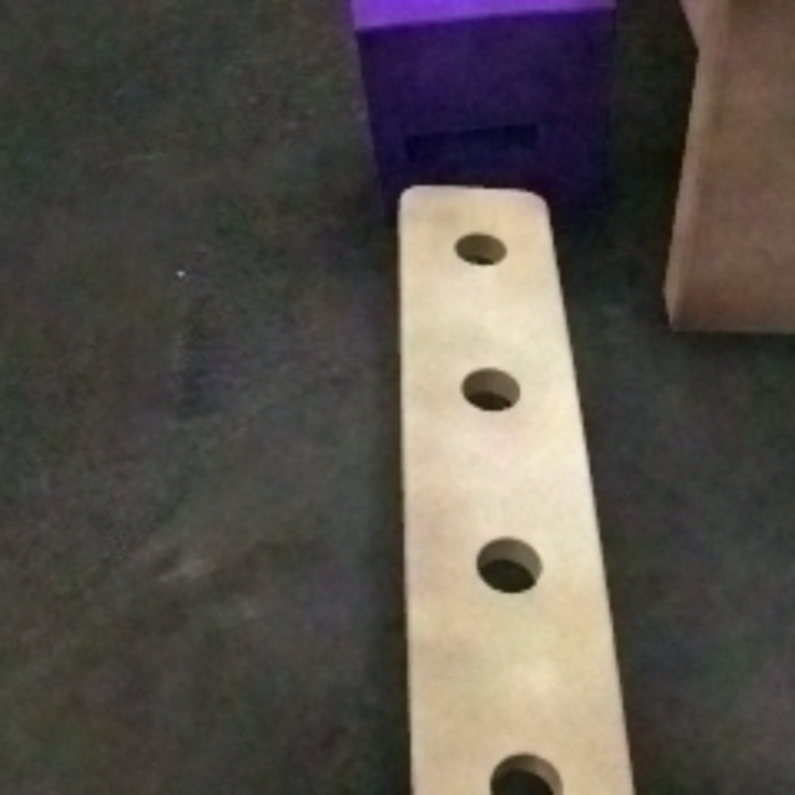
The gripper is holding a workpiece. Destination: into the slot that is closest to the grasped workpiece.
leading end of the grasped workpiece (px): (470,196)
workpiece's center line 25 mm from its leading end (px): (477,272)
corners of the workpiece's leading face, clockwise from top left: (406,182), (536,188), (532,211), (405,206)
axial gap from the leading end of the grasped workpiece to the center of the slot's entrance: 23.2 mm
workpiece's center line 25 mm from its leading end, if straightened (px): (485,276)
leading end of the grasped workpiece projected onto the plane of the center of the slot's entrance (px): (458,133)

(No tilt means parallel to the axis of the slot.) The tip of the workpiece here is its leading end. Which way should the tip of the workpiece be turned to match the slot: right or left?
Left

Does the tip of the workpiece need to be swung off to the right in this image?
No.

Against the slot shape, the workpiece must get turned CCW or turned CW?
CCW

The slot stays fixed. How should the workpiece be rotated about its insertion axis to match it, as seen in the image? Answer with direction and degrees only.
counterclockwise 8.5 degrees

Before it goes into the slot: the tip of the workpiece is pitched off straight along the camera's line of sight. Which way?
Away from the lens

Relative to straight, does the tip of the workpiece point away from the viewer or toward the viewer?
away

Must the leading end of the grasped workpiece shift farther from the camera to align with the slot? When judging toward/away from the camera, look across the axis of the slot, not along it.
yes

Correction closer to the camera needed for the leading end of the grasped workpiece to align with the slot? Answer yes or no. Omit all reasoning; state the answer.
no
